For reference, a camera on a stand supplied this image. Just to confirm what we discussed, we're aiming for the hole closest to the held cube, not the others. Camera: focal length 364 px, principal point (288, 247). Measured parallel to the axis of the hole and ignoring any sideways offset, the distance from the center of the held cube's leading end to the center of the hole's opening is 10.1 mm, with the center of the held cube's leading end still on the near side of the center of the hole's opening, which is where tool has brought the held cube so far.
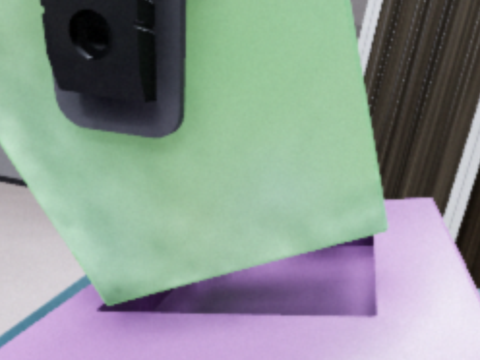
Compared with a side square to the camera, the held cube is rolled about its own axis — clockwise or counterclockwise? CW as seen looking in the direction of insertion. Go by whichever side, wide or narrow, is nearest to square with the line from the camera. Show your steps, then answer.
Across its leading end, its midline runs from (155, 250) to (364, 190)
Square to the camera, that would run from (148, 260) to (357, 184)
So it's rolled about 13° clockwise
Answer: clockwise

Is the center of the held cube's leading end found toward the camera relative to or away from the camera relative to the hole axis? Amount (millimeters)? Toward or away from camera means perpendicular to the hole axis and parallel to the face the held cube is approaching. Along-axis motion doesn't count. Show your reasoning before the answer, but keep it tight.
Leading end at (254, 221), hole at (260, 251)
Gap along the axis ≈ 10.1 mm
Pushed straight in, it lands at (260, 251)
Its miss has a component of 0.6 px away from the camera
Scale that way ≈ 1.2 px/mm
Offset = 0.6 / 1.2 = 0.5 mm
Answer: away, 0.5 mm

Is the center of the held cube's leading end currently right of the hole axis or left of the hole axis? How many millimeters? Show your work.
Leading end at (254, 221), hole at (260, 251)
Gap along the axis ≈ 10.1 mm
Pushed straight in, it lands at (260, 251)
Its miss has a component of 0.5 px left
Scale that way ≈ 3.13 px/mm
Offset = 0.5 / 3.13 = 0.2 mm
Answer: left, 0.2 mm

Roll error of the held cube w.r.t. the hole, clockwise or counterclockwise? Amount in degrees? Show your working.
Across its leading end, its midline runs from (155, 250) to (364, 190)
Matched to the hole, that would run from (163, 242) to (366, 196)
So it's rolled about 10° counterclockwise
Answer: counterclockwise, 10°

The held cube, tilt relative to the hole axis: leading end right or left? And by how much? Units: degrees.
right, 10°
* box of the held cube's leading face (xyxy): [102, 166, 389, 309]
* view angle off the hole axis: 67°
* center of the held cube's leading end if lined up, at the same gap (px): (255, 222)
